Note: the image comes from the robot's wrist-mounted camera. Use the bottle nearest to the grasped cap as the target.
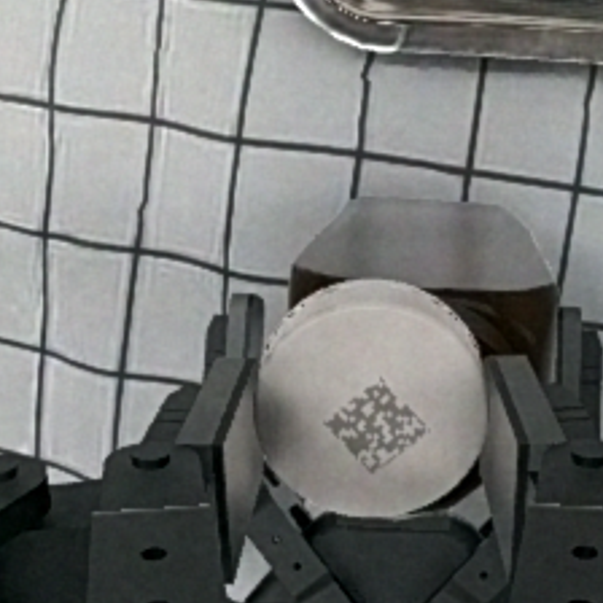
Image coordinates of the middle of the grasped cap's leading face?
(371, 388)

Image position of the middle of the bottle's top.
(414, 437)

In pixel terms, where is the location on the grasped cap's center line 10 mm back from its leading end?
(371, 409)

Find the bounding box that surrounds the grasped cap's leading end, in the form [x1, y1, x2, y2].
[259, 278, 484, 489]

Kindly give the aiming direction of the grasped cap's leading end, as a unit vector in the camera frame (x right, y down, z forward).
[0.02, -0.12, 0.99]

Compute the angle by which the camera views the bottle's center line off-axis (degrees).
22 degrees

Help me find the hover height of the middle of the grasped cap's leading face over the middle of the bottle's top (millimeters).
13 mm

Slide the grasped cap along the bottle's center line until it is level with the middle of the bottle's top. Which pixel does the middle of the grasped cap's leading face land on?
(376, 364)

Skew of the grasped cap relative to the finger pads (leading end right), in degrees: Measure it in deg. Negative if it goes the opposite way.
0

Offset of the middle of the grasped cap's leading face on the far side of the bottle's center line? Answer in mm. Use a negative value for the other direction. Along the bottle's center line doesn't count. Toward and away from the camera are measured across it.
-14

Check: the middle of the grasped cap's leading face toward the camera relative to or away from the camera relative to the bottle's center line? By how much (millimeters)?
toward, 14 mm

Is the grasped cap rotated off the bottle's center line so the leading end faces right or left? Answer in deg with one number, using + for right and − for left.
-3

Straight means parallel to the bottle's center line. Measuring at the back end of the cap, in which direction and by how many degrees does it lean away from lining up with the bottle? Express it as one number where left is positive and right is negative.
-3°

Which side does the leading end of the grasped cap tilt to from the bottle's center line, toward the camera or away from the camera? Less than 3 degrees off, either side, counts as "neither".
neither
